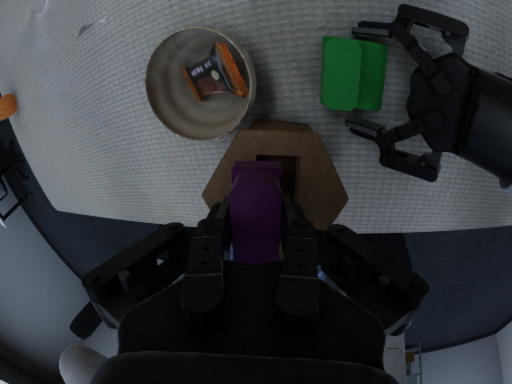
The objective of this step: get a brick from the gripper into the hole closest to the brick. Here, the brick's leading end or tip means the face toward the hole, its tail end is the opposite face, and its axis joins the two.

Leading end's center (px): [257, 202]
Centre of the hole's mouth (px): [276, 197]
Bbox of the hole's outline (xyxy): [253, 154, 300, 237]
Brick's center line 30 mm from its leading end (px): [256, 224]
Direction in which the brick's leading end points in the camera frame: [0.03, -0.39, 0.92]
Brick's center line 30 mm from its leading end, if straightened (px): [256, 214]
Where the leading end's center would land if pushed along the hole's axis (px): [257, 197]
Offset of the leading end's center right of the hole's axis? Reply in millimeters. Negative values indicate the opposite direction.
-15
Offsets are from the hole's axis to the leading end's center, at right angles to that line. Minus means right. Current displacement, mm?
15 mm
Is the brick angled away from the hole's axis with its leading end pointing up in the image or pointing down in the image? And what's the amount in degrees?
Up, 12°
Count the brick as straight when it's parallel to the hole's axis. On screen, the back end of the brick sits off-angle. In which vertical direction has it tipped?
Down
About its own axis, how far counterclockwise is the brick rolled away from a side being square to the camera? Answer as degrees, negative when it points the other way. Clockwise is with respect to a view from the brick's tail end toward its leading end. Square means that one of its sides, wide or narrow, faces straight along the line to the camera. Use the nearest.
3
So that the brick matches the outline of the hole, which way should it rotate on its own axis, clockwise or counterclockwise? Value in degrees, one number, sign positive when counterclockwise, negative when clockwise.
-1
